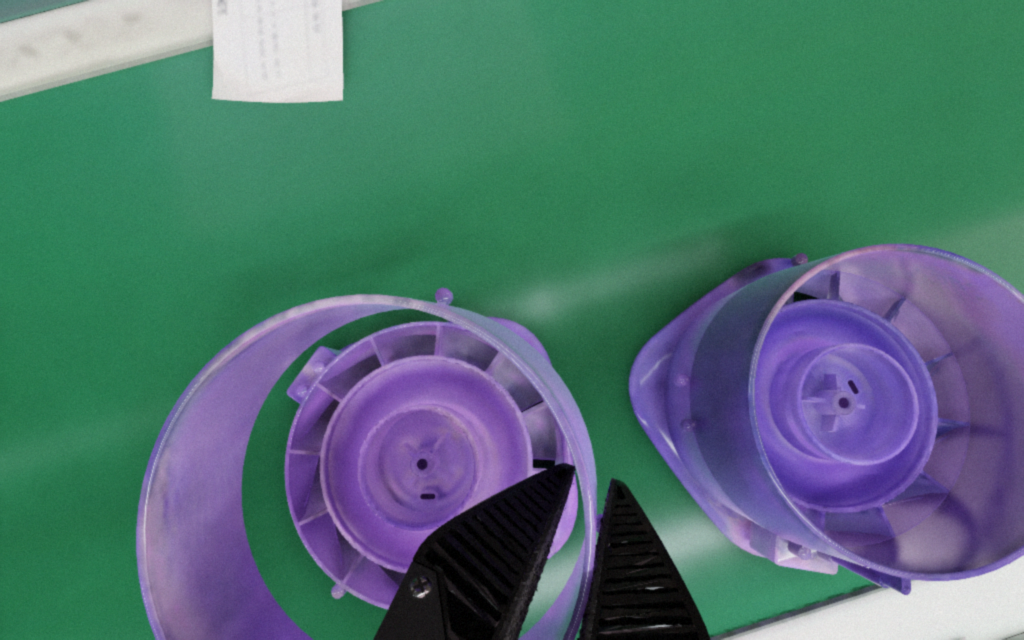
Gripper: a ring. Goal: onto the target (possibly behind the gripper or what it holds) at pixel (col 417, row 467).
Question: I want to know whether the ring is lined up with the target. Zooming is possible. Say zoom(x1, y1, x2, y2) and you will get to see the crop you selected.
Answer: zoom(20, 90, 570, 640)
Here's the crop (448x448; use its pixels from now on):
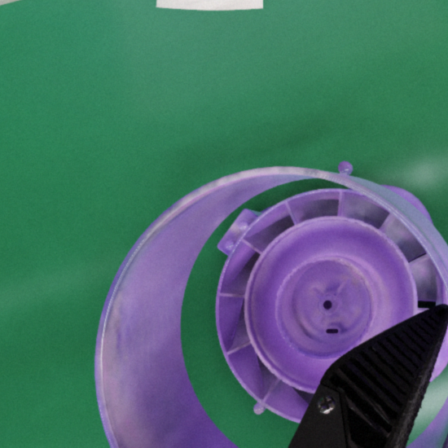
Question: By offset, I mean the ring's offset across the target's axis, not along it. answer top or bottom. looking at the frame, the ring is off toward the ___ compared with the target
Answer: bottom
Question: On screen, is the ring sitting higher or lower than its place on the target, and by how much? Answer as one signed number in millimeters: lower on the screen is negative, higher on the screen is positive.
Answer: -1.4 mm
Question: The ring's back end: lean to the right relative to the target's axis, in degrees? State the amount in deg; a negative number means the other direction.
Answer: -4
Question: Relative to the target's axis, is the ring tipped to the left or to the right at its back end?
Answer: Left
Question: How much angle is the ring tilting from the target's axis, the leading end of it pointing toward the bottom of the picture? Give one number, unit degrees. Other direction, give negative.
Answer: -3
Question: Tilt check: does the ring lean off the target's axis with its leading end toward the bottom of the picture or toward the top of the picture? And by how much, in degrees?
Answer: Up, 3°
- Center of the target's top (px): (324, 307)
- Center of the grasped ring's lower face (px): (318, 321)
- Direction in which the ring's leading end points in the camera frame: [0.07, 0.10, 0.99]
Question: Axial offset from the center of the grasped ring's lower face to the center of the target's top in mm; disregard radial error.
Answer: Unclear from nearly end-on: roughly 23 to 46 mm. A side view would settle it.
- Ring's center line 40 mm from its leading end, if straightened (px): (293, 342)
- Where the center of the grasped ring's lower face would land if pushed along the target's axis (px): (332, 310)
